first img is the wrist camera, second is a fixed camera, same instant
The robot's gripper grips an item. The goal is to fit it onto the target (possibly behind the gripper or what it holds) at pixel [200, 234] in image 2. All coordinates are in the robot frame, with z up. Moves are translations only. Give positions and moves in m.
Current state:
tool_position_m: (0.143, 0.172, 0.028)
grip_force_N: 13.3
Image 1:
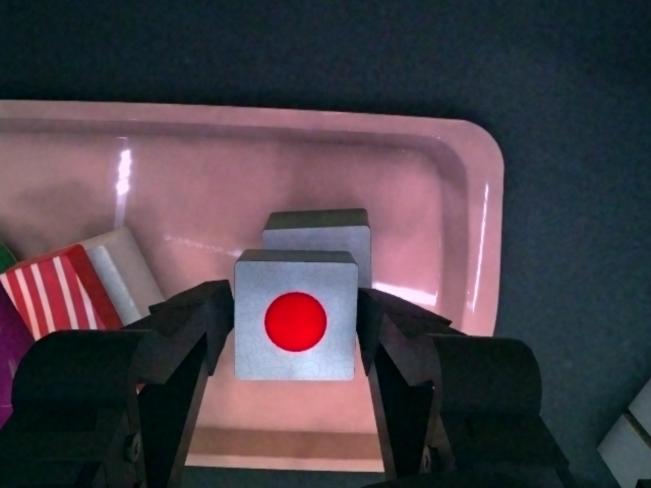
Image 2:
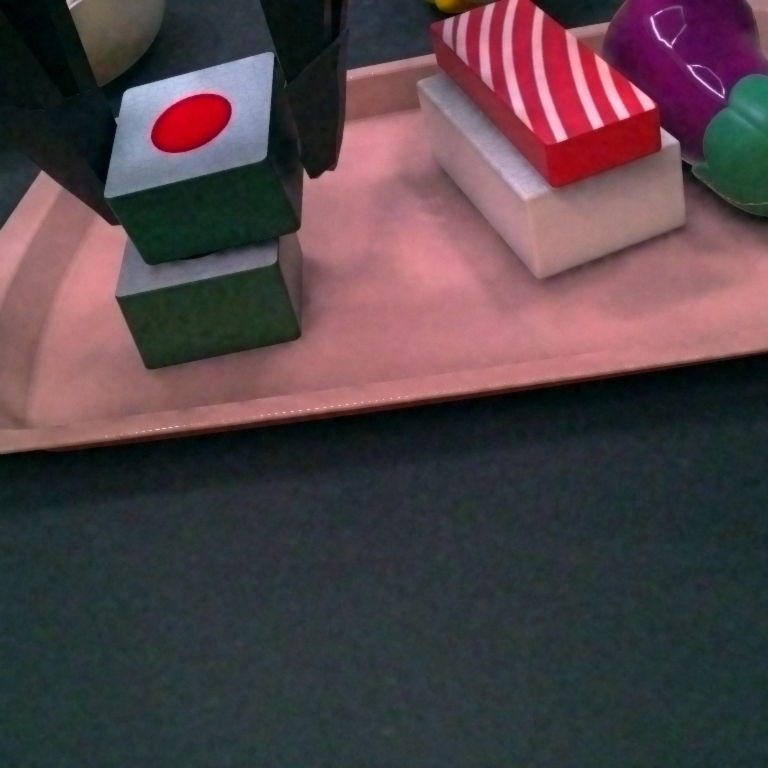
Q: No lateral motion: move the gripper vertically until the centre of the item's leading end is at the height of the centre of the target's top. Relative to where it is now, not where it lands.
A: (0.000, 0.000, -0.005)
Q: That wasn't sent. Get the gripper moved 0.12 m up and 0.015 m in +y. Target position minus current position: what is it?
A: (0.000, 0.015, 0.120)
